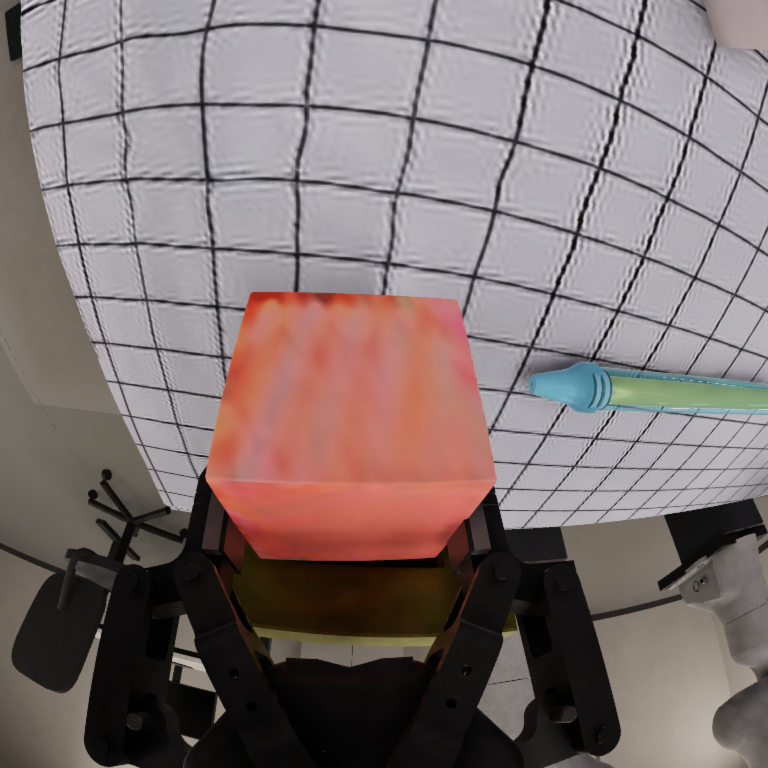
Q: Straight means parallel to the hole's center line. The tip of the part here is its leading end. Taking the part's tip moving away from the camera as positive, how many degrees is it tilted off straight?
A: 7.1°

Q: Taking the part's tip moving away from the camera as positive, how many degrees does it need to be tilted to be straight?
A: -7.1°

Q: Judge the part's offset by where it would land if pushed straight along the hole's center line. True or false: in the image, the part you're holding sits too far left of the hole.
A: True

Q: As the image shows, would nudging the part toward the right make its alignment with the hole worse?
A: No

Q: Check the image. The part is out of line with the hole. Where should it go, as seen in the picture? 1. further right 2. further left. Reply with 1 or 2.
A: 1

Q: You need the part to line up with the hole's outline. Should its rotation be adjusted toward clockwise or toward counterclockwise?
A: It should be adjusted toward clockwise.

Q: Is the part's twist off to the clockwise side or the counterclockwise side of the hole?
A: counterclockwise

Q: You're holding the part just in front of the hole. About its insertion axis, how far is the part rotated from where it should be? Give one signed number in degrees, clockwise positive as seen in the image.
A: -4.1°
